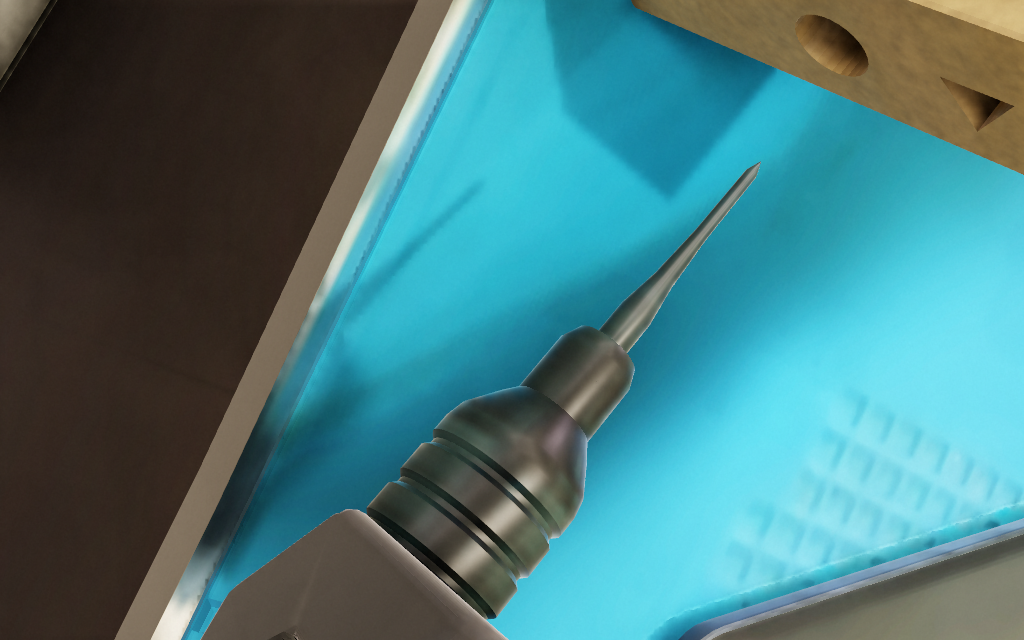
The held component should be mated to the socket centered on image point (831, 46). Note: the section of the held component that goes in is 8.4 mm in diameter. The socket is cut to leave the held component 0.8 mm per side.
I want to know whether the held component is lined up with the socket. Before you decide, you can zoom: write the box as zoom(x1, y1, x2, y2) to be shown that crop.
zoom(500, 0, 980, 480)
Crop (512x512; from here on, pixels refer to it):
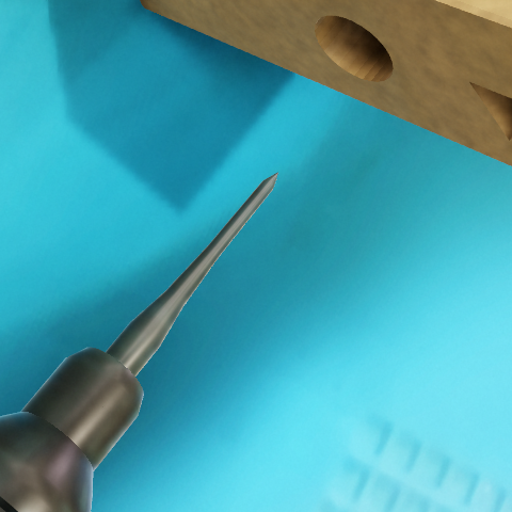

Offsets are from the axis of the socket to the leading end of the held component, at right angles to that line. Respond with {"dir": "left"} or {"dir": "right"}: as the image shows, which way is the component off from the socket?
{"dir": "right"}

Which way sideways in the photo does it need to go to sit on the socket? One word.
left

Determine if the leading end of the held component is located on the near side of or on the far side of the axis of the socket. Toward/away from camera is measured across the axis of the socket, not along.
near side

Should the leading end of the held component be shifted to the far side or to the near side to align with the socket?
far side

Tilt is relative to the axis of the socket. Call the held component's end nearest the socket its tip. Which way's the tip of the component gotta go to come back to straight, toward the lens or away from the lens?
Toward

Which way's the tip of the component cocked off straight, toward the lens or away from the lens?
Away

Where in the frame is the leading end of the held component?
(278, 172)

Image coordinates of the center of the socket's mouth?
(353, 49)

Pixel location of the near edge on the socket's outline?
(367, 30)

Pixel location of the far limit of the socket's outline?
(339, 66)

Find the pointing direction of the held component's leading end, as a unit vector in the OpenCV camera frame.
[0.62, -0.72, 0.31]

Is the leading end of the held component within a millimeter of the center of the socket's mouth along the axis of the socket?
no

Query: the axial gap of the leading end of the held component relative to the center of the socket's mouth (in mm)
20

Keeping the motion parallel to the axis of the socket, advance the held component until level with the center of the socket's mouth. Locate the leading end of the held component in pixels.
(396, 25)

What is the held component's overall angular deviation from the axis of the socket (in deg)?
10
